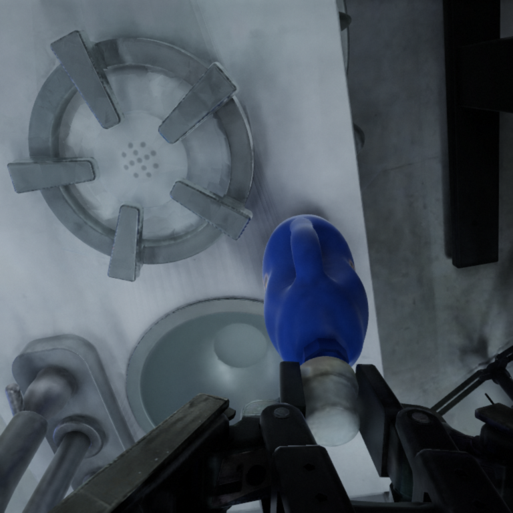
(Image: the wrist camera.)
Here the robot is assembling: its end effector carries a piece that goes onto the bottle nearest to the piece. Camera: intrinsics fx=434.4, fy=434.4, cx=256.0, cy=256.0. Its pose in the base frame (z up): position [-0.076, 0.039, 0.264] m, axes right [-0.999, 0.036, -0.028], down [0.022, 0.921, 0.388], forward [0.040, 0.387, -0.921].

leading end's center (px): (324, 381)
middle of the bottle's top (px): (326, 367)
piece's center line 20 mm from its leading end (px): (330, 419)
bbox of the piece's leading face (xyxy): [292, 355, 356, 406]
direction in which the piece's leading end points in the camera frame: [0.03, -0.40, 0.92]
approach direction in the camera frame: [0.03, -0.39, 0.92]
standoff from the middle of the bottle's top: 13.0 mm
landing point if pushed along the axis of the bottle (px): (320, 361)
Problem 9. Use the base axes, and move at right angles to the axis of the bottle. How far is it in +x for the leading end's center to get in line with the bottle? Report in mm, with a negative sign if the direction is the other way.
-2.4
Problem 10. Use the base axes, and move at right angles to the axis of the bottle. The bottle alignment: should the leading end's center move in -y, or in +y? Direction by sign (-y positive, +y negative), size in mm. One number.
-3.4
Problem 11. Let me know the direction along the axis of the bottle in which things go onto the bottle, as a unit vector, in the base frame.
[0.00, 0.00, -1.00]
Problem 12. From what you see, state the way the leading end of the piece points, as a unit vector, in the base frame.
[0.00, -0.01, -1.00]
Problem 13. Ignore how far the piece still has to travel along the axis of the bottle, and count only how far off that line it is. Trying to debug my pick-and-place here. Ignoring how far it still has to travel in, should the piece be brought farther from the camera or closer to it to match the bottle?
Farther
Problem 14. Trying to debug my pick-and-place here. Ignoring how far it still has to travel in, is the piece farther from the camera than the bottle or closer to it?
Closer
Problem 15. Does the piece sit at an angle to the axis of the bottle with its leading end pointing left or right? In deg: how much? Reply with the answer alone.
0°
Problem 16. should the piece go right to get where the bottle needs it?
yes
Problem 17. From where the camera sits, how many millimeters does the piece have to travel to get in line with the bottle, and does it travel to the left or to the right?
1.8 mm, to the right
